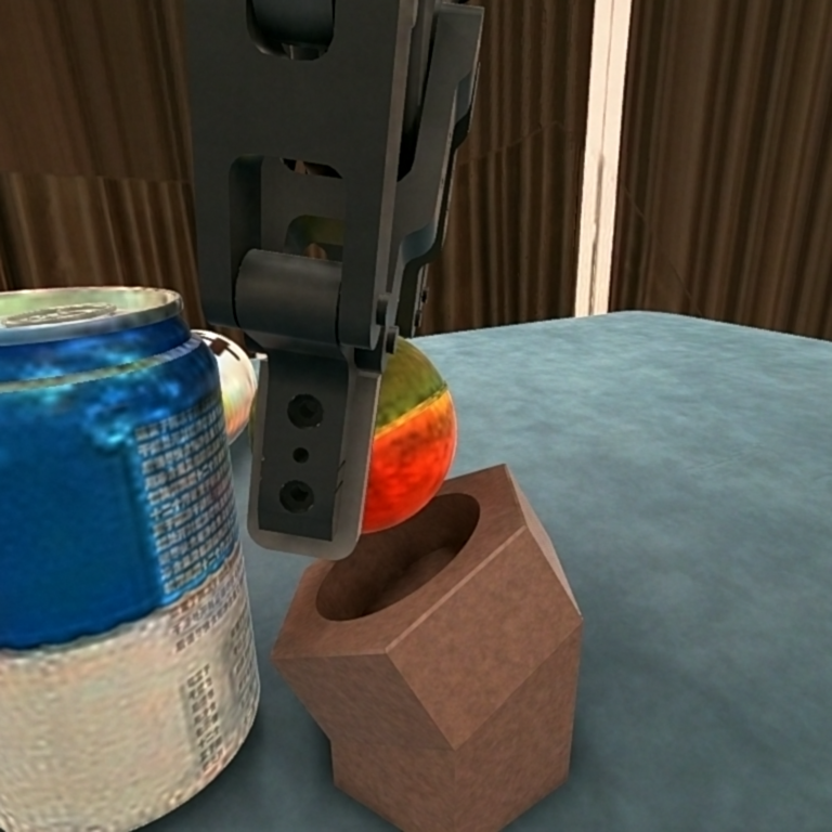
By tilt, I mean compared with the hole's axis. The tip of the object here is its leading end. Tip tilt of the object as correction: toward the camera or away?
As correction, the tip should be tilted 3.3° away from the camera.

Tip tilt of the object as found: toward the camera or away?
As found, the tip is tilted 3.3° toward the camera.

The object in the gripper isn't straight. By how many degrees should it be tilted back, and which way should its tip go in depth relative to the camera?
3.3°, tip away from the camera

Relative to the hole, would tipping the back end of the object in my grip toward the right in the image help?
No

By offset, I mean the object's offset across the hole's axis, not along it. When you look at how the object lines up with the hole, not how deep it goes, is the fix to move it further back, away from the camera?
No

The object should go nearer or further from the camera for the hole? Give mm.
Nearer, 3.5 mm.

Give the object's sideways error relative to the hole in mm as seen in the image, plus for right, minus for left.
+5.2 mm
